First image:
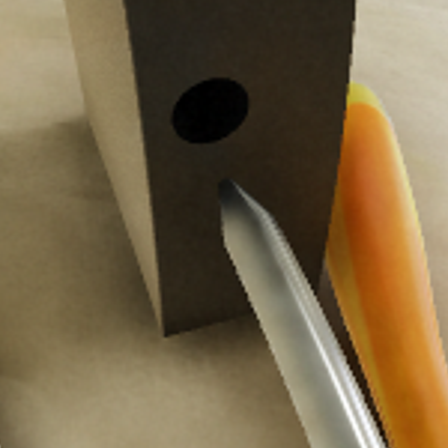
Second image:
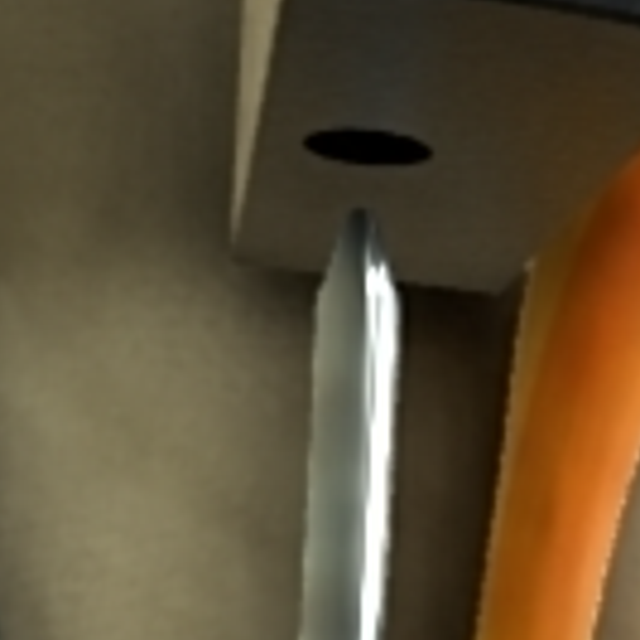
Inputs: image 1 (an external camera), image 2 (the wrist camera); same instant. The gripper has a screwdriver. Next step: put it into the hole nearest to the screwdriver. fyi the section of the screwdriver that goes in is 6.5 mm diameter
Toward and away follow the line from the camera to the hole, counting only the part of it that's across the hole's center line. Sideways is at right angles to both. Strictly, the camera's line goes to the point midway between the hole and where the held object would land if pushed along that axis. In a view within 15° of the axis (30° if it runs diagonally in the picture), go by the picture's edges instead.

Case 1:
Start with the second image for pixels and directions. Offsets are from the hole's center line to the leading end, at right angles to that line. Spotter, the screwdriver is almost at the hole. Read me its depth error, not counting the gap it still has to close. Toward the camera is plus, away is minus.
-9.5 mm

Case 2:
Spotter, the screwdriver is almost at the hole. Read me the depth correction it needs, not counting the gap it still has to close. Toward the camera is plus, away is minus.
+9.5 mm

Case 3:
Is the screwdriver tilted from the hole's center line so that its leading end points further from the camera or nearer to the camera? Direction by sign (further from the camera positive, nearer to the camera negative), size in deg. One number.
-1
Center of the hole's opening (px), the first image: (211, 111)
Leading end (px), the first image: (225, 184)
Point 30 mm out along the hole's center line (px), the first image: (319, 324)
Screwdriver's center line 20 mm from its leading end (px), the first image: (291, 316)
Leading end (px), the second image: (361, 210)
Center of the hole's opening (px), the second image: (367, 148)
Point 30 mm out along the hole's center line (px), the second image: (345, 526)
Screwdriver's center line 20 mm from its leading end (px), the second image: (352, 446)
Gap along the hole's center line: 2.5 mm
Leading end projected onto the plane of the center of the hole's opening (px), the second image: (363, 182)
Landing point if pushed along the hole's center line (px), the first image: (218, 170)

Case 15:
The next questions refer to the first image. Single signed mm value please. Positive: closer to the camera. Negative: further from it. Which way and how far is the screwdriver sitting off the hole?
-9.2

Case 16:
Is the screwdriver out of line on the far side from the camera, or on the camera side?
On the far side from the camera, 9.2 mm.
